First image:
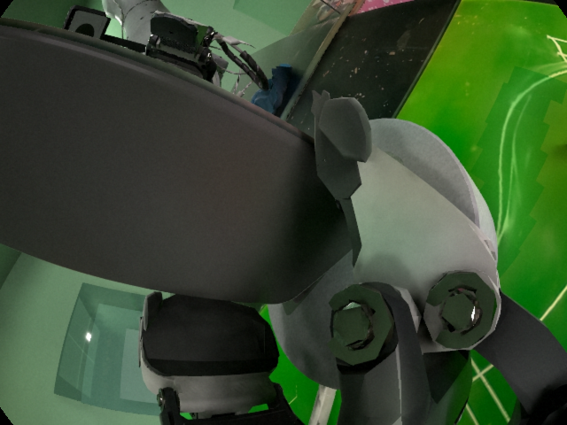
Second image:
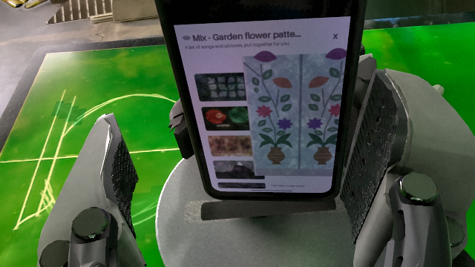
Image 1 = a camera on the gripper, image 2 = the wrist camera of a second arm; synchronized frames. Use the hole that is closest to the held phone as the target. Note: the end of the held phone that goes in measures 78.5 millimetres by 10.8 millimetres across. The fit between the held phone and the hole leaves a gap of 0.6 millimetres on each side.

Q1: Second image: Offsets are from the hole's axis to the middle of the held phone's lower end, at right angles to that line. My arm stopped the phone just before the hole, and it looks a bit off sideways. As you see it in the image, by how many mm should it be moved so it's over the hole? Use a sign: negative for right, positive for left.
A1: +1.6 mm

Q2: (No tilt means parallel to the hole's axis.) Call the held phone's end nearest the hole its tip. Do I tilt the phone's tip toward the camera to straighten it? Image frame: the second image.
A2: No.

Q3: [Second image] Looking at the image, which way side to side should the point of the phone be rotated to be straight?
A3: Left

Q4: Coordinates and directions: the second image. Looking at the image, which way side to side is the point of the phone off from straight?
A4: Right

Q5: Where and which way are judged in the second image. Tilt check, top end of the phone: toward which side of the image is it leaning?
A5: Left

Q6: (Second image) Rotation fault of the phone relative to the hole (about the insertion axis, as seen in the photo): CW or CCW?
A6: CW

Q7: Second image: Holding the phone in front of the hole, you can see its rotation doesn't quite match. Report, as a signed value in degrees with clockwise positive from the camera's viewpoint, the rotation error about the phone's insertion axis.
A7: +9.0 degrees

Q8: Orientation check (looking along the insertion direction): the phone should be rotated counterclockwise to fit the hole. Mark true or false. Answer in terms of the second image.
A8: True

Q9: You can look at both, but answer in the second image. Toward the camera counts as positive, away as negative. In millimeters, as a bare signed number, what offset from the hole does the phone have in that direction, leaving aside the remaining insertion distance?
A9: -6.2

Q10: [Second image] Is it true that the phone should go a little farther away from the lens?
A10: No
